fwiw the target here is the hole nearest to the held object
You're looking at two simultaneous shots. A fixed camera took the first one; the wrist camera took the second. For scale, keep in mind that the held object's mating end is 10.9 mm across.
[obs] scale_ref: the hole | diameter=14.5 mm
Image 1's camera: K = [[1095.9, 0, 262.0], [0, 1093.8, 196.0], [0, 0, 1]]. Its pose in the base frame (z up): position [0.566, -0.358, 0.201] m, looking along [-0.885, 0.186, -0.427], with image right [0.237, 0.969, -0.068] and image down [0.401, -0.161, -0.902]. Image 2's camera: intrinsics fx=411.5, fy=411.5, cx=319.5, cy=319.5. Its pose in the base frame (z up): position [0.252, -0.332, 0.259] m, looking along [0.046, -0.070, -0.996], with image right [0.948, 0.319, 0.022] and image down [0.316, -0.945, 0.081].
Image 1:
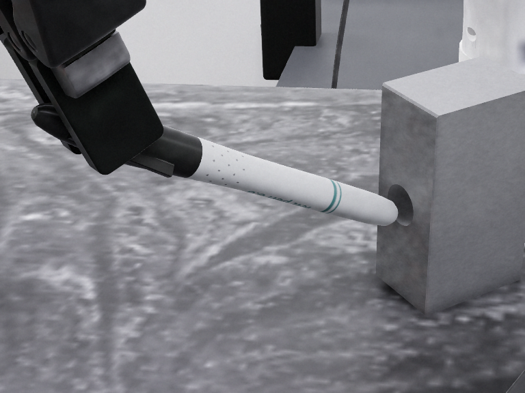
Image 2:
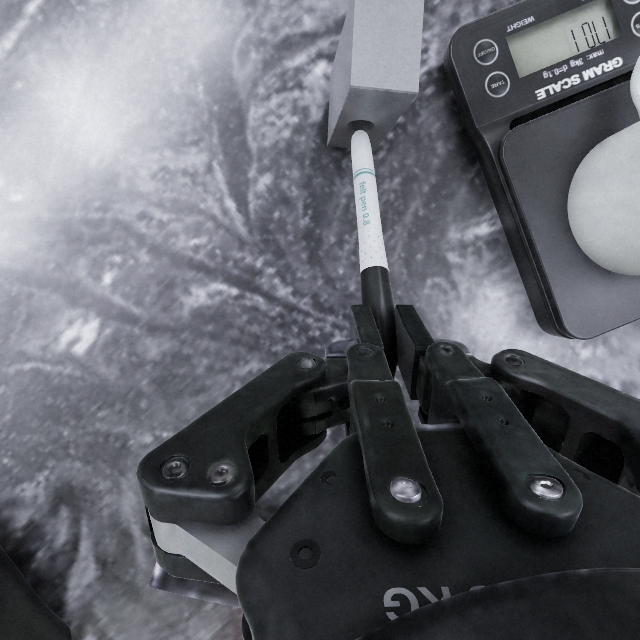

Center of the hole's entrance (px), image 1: (400, 205)
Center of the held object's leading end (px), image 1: (392, 214)
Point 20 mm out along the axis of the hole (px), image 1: (351, 221)
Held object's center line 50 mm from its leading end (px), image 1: (283, 182)
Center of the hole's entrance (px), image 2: (360, 125)
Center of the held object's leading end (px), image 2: (359, 134)
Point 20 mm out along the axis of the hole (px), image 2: (358, 165)
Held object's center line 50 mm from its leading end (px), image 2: (367, 207)
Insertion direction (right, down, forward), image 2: [0.05, -1.00, -0.08]
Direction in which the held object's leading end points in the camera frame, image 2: [-0.04, -0.90, 0.43]
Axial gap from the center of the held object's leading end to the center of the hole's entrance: 0.33 cm
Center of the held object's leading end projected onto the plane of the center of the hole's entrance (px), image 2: (359, 127)
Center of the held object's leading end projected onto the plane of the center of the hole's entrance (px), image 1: (400, 212)
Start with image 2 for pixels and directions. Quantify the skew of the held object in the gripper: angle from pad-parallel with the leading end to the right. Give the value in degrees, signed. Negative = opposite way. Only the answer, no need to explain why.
-1
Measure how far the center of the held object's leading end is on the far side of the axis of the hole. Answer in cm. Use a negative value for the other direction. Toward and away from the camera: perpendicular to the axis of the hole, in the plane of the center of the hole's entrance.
0.27
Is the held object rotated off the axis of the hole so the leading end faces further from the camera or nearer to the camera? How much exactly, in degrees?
Further, 30°
